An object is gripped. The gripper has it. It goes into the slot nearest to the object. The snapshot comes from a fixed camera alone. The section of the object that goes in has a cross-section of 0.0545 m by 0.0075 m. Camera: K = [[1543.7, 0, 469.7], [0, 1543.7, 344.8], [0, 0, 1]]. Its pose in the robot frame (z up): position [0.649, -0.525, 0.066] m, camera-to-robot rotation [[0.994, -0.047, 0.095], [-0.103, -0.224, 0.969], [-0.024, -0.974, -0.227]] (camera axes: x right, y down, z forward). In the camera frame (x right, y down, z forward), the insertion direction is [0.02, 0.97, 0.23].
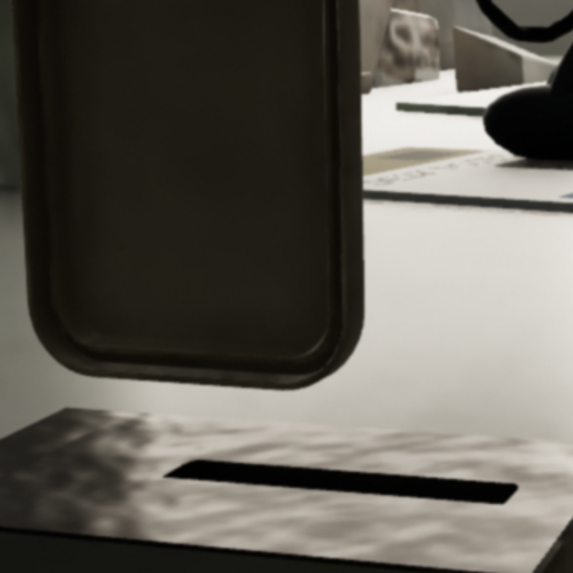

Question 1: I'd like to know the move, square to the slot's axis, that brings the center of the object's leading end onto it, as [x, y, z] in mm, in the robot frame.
[21.1, -2.6, 0.0]
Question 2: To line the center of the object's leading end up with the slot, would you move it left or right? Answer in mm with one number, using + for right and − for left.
20.9
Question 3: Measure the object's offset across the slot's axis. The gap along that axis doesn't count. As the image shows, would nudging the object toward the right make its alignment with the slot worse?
No
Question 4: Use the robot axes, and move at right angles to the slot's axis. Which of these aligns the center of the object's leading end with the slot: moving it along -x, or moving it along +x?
+x
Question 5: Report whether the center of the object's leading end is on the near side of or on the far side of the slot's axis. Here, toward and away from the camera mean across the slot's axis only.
Far side
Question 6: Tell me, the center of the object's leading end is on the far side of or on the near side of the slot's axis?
Far side
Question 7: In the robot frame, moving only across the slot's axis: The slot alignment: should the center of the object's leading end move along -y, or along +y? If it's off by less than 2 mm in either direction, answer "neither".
-y
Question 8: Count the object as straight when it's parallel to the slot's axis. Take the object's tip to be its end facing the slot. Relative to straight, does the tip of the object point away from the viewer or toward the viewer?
toward
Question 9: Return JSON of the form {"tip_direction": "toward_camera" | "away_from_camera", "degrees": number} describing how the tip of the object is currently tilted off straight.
{"tip_direction": "toward_camera", "degrees": 3}
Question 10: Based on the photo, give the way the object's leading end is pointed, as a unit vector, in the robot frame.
[-0.03, -0.05, -1.00]
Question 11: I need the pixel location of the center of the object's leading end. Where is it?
(197, 380)
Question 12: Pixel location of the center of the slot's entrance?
(339, 480)
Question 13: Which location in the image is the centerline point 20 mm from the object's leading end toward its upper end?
(193, 251)
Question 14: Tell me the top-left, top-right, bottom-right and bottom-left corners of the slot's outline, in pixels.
(161, 477), (190, 458), (522, 484), (504, 504)
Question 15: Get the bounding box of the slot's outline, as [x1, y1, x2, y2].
[161, 458, 522, 504]
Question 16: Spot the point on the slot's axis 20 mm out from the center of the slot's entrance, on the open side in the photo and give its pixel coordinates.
(333, 356)
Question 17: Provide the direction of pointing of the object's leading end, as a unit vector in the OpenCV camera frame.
[0.00, 0.98, 0.17]
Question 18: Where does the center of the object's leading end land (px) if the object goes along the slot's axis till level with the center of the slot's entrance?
(204, 482)
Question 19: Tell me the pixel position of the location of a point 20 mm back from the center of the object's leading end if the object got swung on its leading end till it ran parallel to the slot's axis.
(189, 252)
